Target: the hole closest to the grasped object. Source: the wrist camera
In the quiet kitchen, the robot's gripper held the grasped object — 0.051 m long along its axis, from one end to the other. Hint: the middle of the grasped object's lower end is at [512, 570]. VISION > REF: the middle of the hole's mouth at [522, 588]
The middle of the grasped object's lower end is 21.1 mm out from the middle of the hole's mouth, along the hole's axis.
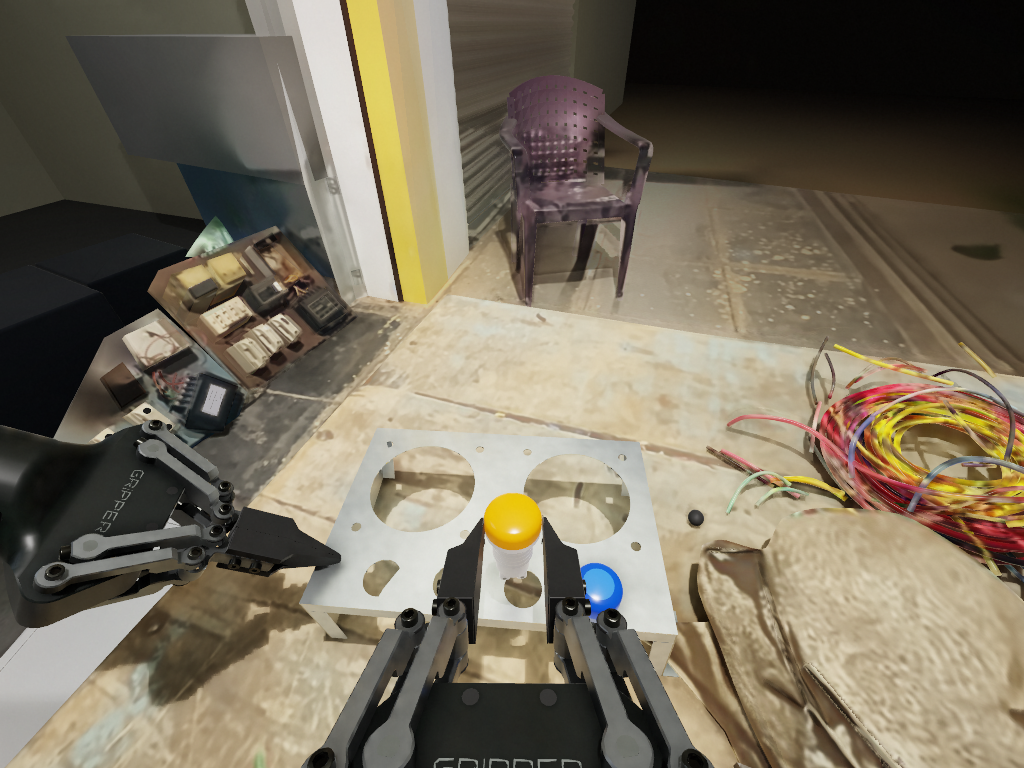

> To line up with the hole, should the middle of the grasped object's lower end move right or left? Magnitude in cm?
0.58 cm right

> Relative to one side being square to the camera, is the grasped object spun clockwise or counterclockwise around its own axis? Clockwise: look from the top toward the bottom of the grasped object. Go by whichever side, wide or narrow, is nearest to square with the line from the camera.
counterclockwise

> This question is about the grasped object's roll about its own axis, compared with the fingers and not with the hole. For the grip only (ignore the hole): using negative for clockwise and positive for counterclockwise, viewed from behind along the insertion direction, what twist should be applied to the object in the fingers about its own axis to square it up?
-5°

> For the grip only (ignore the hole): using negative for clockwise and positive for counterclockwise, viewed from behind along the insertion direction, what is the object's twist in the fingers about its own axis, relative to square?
5°

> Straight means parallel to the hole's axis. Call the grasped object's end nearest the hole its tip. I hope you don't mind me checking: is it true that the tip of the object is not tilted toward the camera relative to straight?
No

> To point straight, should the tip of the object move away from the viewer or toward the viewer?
away

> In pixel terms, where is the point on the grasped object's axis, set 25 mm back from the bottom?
[512, 543]

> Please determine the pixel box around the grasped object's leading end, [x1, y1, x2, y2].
[499, 559, 526, 581]

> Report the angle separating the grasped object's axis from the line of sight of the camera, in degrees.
30

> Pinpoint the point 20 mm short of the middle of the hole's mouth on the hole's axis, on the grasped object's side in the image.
[523, 571]

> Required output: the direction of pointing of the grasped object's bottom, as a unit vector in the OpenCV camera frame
[0.00, 0.80, 0.60]

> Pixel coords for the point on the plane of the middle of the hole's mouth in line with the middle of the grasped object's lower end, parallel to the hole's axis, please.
[512, 588]

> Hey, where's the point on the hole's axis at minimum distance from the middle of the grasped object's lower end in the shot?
[523, 570]

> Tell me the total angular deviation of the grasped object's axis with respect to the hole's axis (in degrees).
4
